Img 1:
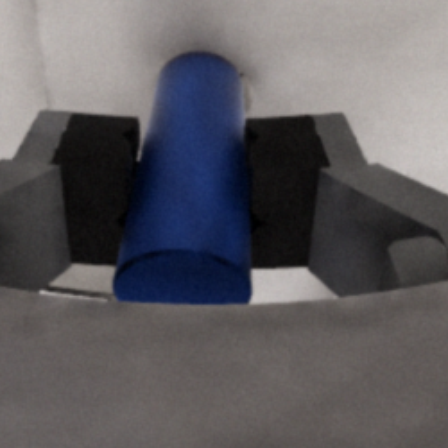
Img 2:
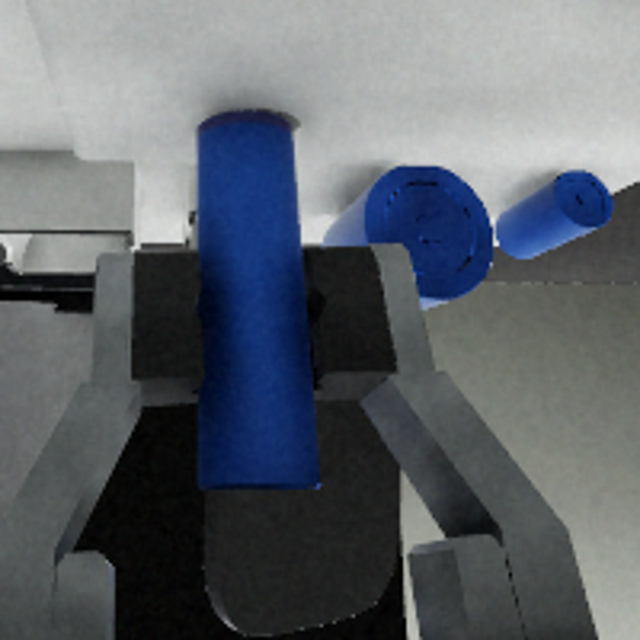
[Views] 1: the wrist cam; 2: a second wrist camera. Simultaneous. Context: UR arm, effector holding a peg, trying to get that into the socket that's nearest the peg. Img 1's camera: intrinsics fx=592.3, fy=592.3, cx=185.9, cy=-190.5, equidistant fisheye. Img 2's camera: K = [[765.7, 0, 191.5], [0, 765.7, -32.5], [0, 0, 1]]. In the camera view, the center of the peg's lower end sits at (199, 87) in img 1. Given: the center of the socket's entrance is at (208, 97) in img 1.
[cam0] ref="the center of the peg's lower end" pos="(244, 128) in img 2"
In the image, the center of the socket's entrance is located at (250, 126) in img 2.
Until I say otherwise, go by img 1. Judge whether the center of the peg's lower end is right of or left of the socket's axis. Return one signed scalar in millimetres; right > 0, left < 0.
-1.7
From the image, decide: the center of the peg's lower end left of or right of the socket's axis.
Left
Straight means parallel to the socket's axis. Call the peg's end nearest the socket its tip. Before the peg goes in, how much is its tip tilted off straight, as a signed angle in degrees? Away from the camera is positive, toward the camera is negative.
+5°
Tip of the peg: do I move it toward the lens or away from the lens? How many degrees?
Toward the lens, 5°
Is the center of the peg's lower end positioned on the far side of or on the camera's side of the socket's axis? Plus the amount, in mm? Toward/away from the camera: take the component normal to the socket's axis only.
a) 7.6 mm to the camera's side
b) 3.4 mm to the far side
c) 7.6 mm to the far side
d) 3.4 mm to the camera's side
d
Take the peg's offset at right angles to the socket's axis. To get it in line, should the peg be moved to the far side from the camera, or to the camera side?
To the far side from the camera, 3.4 mm.
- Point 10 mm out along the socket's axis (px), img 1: (206, 129)
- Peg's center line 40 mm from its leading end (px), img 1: (188, 237)
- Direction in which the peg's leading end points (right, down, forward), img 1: [0.06, -0.07, 1.00]
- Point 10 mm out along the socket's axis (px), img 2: (253, 184)
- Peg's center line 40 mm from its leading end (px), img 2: (257, 402)
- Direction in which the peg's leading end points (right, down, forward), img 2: [-0.01, -0.82, 0.57]
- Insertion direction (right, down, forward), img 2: [0.00, -0.87, 0.50]
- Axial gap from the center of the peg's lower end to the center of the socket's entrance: 1.6 mm
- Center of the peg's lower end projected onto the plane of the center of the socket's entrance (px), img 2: (244, 119)
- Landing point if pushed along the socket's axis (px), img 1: (199, 82)
